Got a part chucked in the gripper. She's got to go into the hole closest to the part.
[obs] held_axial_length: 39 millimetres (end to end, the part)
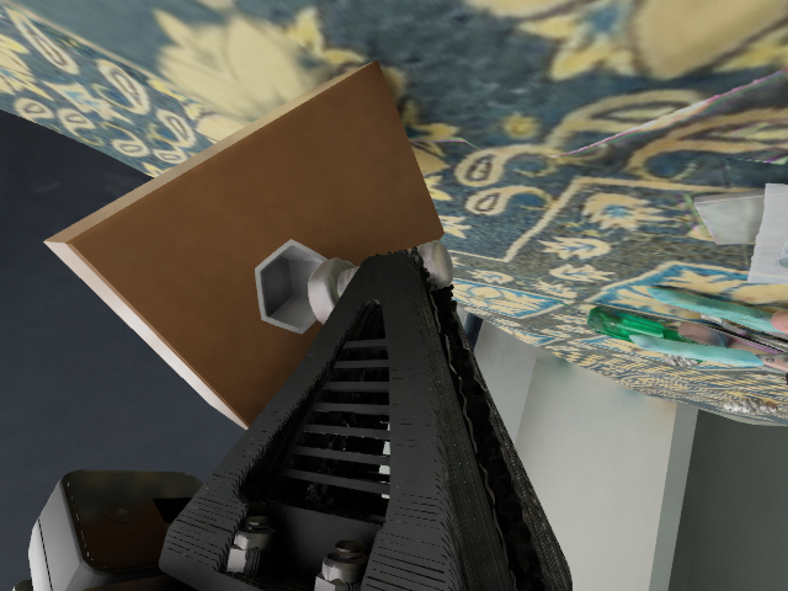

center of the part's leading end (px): (329, 297)
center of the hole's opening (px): (296, 287)
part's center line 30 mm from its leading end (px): (415, 271)
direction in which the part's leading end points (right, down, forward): [-0.84, 0.24, 0.50]
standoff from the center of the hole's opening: 0.0168 m
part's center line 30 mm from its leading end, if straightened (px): (403, 310)
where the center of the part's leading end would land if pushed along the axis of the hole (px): (298, 292)

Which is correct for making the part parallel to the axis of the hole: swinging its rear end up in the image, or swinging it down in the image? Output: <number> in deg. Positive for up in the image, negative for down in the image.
-21

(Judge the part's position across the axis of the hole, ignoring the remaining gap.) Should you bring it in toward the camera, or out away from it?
In toward the camera

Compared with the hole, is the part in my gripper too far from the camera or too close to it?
It's too far from the camera.

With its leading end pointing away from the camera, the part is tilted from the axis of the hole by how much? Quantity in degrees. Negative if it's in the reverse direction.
-11

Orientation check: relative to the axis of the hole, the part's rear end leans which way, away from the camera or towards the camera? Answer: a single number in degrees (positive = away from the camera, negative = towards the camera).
11
